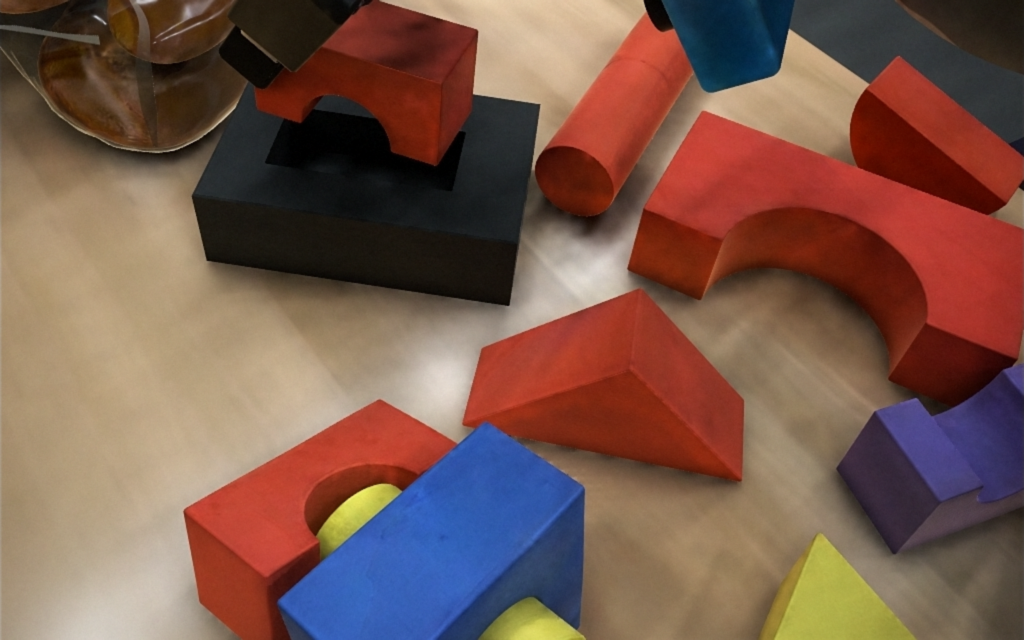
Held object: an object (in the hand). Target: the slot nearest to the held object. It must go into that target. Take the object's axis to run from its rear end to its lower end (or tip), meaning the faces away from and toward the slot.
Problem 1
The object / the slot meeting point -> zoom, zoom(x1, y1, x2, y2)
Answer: zoom(180, 0, 610, 430)
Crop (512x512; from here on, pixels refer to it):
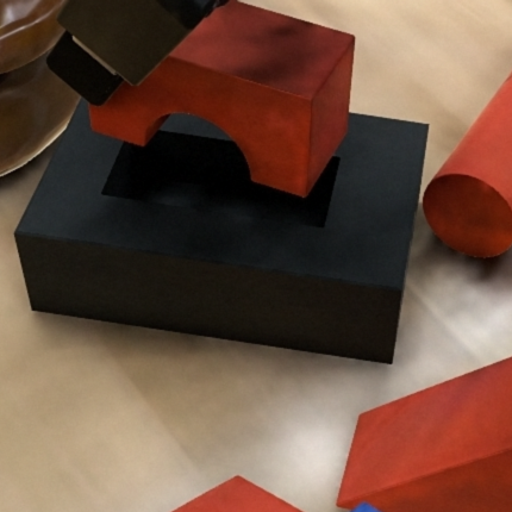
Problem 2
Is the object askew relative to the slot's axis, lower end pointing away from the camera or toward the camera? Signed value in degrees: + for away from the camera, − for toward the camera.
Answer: -0.4
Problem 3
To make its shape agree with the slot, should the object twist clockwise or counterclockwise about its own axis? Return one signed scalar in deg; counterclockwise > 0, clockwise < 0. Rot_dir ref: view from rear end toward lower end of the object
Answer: 12.3
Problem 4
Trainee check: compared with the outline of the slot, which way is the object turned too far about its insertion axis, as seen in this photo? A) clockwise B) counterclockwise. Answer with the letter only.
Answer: A
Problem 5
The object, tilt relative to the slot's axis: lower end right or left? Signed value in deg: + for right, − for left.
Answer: -0.9
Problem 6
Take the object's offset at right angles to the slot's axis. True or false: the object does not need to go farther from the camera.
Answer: False
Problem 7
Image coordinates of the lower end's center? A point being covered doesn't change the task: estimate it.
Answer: (221, 132)
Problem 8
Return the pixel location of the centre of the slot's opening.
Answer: (224, 175)
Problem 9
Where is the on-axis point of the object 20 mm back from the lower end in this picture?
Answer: (220, 81)
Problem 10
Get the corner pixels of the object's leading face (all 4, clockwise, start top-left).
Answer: (143, 71), (347, 133), (306, 199), (90, 131)
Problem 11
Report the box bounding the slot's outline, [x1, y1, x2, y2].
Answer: [100, 125, 340, 227]
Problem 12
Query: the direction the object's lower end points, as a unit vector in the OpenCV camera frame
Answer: [-0.10, 0.64, 0.76]
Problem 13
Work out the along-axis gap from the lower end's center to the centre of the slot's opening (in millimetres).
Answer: 20.6 mm
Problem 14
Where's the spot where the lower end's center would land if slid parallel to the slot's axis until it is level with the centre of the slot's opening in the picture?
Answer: (223, 180)
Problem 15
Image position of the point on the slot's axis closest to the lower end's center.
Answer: (222, 127)
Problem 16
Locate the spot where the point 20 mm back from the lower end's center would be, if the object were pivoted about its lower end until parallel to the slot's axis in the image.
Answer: (219, 81)
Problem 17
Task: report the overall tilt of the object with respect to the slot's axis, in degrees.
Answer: 1.0°
